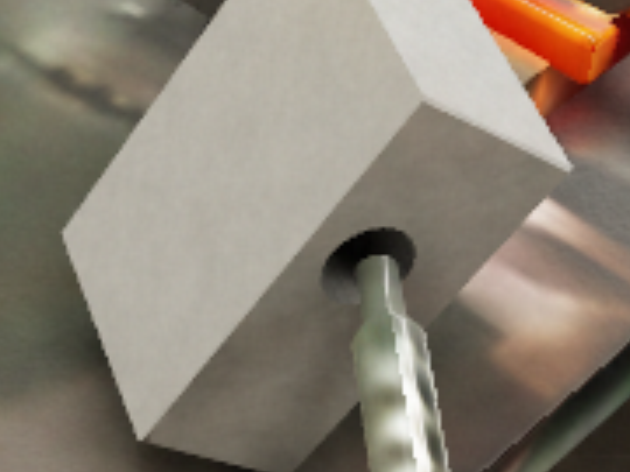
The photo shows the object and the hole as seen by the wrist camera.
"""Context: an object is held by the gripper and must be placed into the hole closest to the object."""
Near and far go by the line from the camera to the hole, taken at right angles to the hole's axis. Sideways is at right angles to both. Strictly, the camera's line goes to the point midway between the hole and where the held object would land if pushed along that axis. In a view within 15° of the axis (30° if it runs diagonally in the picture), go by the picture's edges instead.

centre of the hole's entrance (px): (368, 267)
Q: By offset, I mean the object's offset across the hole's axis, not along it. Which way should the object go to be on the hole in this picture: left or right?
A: left
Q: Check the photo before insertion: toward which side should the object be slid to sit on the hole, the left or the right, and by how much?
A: The left, 1 mm
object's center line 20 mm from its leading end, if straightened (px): (428, 373)
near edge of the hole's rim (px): (352, 236)
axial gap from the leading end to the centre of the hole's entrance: 1 mm
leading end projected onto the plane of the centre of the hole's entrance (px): (374, 265)
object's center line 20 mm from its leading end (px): (394, 382)
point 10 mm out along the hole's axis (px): (393, 317)
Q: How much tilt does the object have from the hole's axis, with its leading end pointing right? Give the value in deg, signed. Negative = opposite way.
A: 13
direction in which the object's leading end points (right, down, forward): [-0.09, -0.87, 0.48]
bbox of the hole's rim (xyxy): [319, 227, 415, 305]
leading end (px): (376, 269)
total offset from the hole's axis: 1 mm
